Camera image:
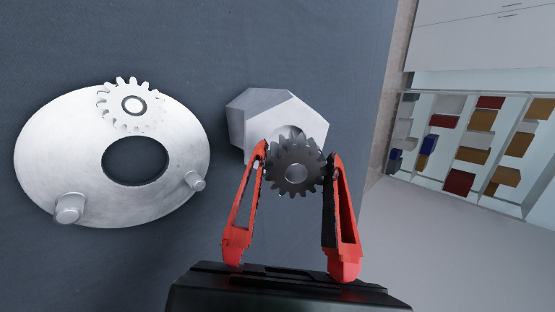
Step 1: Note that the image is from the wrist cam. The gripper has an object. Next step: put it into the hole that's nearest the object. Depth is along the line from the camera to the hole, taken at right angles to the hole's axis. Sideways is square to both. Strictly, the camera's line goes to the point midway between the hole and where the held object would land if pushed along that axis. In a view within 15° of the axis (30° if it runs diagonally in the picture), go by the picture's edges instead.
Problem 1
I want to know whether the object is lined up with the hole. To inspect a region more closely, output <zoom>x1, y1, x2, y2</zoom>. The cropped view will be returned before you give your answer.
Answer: <zoom>200, 60, 360, 220</zoom>
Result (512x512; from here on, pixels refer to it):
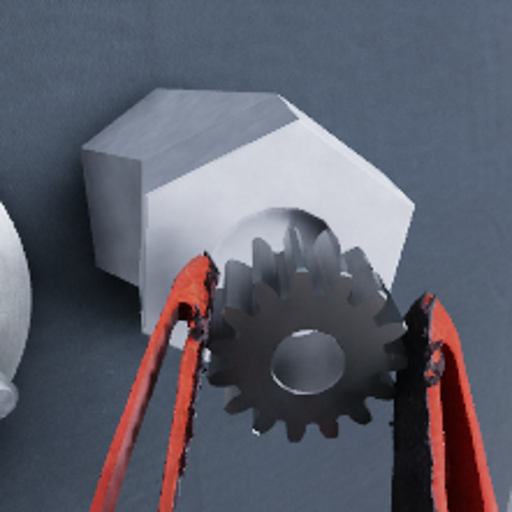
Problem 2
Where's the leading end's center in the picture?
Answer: (297, 308)
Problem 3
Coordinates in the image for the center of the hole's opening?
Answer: (275, 270)
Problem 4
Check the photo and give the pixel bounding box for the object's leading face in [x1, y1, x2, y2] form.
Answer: [212, 227, 383, 380]
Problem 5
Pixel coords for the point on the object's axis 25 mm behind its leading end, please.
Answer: (307, 362)
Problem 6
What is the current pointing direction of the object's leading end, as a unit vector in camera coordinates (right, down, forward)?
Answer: [-0.01, -0.45, 0.89]
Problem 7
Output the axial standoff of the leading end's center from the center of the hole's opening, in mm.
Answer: 45.2 mm
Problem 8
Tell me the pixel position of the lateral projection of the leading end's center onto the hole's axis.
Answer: (313, 356)
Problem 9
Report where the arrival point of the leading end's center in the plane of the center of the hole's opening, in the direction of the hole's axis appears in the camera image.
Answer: (261, 228)
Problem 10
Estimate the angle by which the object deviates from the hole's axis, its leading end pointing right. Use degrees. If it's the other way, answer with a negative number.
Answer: 6
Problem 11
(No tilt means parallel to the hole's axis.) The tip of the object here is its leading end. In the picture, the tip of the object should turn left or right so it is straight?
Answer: left
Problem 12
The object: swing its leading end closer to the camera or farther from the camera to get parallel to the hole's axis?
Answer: Closer
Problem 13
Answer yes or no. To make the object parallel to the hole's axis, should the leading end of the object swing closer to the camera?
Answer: Yes
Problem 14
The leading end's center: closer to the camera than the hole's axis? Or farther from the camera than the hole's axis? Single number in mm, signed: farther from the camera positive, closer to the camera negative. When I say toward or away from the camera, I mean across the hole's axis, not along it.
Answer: -16.6
